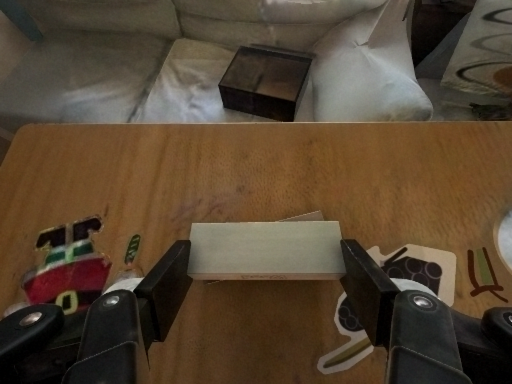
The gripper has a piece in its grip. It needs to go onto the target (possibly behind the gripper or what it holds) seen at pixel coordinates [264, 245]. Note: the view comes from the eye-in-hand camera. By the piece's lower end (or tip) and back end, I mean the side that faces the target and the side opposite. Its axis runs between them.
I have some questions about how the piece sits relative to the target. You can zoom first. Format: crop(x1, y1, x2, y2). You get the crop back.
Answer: crop(140, 130, 370, 360)
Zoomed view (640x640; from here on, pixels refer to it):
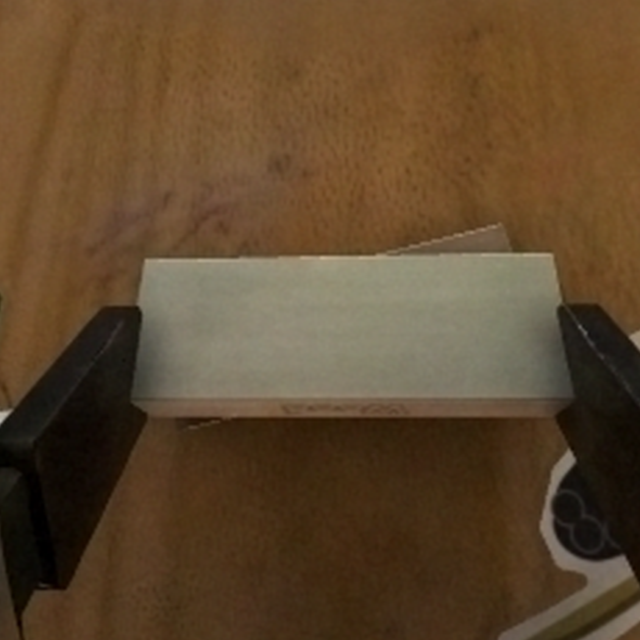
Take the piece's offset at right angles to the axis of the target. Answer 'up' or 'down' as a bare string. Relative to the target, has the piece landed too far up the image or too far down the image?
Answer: down
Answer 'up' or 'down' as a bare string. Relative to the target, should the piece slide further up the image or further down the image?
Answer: up
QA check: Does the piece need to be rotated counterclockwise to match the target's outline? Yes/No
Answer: Yes
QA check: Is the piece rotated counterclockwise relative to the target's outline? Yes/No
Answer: No
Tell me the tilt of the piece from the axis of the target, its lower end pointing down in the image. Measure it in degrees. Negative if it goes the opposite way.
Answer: 12
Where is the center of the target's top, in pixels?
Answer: [346, 322]
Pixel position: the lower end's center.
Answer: [347, 347]
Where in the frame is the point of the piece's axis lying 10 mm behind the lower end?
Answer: [345, 331]
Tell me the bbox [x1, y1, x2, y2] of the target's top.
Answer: [157, 221, 545, 433]
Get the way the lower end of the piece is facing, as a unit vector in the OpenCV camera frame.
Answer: [0.07, 0.52, 0.85]
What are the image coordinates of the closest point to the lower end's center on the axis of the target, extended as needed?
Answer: [346, 319]
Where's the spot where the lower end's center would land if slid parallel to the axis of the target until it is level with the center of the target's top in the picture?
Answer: [347, 349]
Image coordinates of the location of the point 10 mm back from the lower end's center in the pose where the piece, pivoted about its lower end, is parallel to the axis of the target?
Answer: [346, 343]
